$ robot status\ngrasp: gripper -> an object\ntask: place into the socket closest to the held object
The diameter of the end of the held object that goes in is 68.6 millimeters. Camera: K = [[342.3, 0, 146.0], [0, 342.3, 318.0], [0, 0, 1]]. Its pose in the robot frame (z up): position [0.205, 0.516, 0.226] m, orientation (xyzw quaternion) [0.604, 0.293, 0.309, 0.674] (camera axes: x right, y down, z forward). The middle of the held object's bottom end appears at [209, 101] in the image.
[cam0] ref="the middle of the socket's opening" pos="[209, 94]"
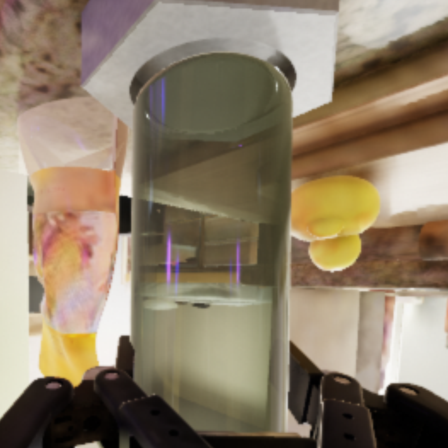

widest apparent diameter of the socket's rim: 167 px
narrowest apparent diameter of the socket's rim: 91 px
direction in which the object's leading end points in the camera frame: [0.01, -1.00, -0.01]
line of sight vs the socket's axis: 63°
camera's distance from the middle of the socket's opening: 18.4 cm
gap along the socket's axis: 2.7 mm
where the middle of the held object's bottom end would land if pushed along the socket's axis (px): [209, 94]

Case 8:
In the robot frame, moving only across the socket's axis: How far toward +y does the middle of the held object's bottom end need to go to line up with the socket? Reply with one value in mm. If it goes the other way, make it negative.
-0.1

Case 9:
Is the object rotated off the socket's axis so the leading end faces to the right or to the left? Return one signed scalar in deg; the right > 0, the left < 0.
-1

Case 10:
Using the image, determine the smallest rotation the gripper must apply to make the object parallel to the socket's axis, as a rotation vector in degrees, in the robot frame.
[4, 4, 0]

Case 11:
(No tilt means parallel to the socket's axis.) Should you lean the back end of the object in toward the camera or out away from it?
away

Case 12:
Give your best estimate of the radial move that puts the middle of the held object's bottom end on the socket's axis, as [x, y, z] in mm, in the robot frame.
[-0.1, -0.1, 0.0]

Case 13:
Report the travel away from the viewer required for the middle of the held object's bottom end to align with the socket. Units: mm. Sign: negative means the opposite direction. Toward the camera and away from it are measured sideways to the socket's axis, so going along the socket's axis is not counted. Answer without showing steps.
0.0

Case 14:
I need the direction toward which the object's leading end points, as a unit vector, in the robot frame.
[0.06, -0.06, -1.00]
